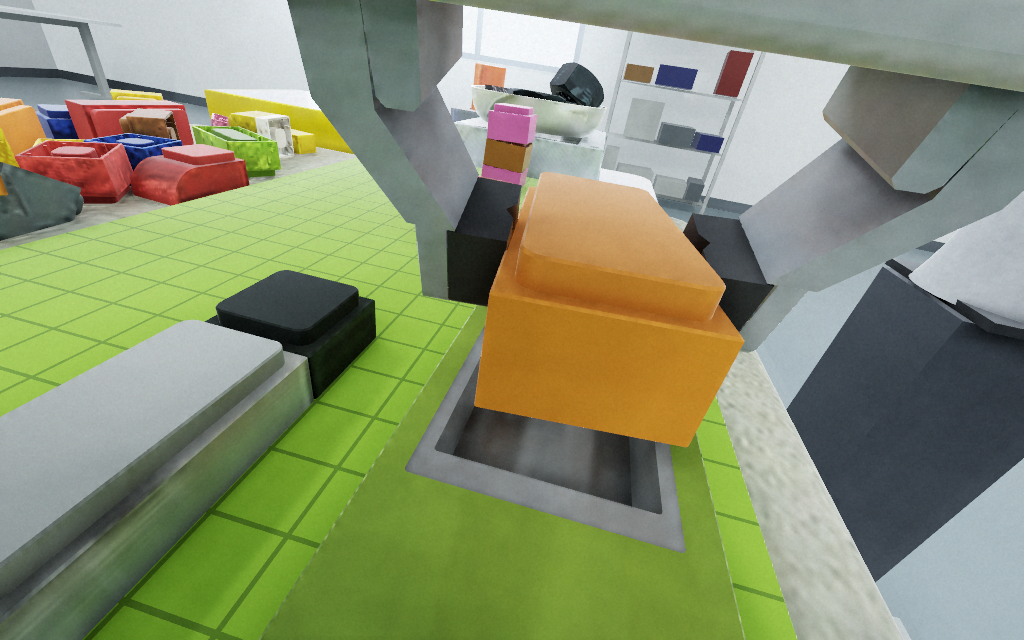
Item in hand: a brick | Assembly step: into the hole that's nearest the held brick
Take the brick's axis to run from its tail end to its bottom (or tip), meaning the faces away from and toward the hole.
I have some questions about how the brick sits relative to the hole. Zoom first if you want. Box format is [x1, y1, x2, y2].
[290, 40, 890, 640]
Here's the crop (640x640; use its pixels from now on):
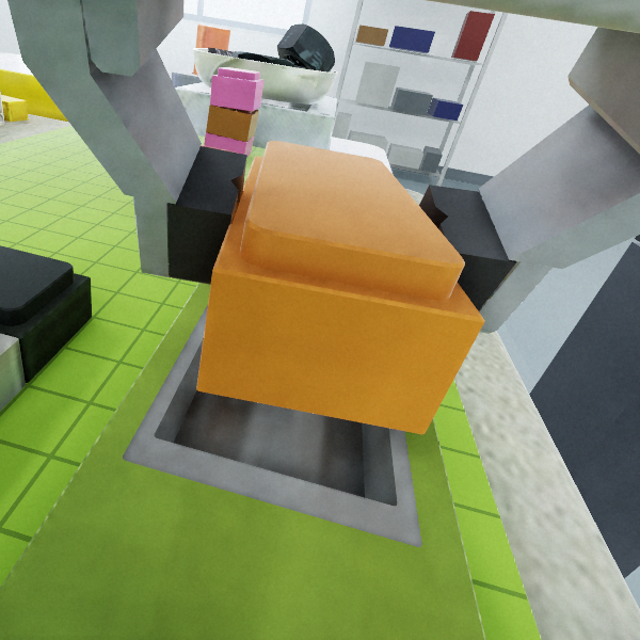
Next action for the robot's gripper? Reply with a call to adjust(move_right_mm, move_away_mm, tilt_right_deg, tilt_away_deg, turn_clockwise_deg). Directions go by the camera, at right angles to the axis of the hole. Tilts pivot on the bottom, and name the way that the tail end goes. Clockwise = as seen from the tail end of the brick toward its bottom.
adjust(0.4, -0.1, 0, -1, 6)
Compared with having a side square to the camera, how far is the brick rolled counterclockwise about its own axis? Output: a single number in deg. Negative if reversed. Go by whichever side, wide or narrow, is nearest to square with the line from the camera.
+9
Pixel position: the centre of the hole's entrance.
(295, 338)
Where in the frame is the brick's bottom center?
(304, 299)
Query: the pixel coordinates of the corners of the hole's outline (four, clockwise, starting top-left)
(245, 255), (373, 284), (397, 507), (152, 437)
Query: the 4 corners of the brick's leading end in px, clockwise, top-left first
(242, 228), (360, 250), (425, 436), (195, 392)
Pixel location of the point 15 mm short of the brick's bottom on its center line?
(322, 229)
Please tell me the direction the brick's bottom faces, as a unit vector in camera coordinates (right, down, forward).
[-0.15, 0.85, 0.50]
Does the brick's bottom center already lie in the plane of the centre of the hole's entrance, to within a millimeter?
No
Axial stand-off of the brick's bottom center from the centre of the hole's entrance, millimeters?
9.7 mm
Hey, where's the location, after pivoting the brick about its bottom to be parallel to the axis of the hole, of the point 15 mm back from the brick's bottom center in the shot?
(322, 229)
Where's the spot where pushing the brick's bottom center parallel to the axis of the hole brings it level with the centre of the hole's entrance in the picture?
(293, 337)
